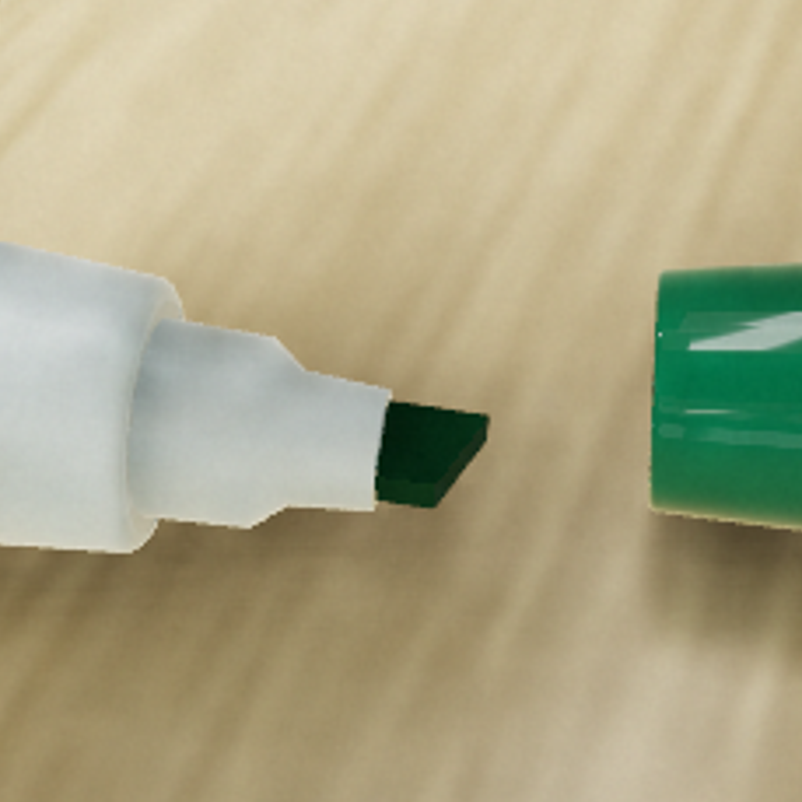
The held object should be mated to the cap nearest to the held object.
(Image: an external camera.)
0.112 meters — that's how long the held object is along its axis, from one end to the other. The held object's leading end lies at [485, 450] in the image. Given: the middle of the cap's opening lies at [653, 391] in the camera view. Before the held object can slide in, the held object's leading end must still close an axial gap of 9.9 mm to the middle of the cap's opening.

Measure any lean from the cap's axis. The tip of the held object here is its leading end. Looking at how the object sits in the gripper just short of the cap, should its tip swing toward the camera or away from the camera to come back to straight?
Its tip should swing 5° toward the camera.
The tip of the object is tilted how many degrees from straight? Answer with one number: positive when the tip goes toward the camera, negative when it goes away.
-5°
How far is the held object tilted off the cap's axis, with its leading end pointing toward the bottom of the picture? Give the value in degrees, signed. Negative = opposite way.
6
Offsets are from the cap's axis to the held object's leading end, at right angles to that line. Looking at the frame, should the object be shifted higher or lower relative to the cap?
Higher
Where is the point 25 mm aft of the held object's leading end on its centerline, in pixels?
[57, 387]
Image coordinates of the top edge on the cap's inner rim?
[657, 285]
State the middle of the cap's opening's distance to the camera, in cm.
9.9 cm
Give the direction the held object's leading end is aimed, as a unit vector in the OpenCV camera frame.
[0.99, 0.14, 0.09]
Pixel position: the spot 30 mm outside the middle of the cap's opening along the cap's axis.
[195, 374]
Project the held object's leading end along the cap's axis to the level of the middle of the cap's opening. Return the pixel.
[650, 456]
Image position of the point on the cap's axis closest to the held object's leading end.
[502, 386]
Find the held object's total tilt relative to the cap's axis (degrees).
8 deg
